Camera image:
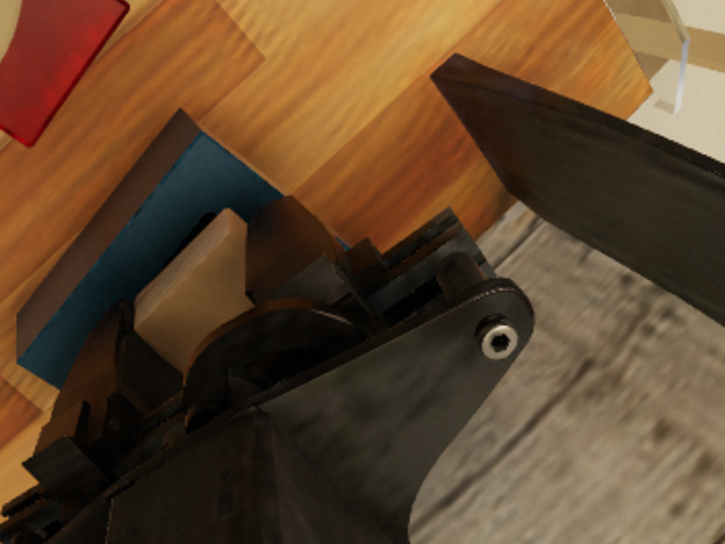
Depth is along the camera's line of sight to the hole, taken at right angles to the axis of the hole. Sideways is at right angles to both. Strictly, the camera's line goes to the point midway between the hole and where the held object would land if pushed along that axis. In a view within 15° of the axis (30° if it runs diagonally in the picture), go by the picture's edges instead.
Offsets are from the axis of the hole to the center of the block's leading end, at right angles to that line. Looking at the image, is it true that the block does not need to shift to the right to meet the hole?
Yes
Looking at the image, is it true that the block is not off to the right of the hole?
No
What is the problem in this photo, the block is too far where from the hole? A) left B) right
B
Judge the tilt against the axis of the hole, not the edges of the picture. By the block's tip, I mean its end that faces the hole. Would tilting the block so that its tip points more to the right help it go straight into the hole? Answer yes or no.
no
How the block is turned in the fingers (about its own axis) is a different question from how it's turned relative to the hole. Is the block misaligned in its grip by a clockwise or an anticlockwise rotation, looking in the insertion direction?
Anticlockwise
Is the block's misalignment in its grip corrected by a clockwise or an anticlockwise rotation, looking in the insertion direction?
Clockwise
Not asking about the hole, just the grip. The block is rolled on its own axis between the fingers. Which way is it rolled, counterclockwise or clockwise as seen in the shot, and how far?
Counterclockwise, 8°
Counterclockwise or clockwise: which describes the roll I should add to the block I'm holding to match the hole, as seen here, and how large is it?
Counterclockwise, 2°.
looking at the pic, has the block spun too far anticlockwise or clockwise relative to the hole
clockwise
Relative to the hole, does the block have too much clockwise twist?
Yes.
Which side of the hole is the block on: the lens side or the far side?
the lens side
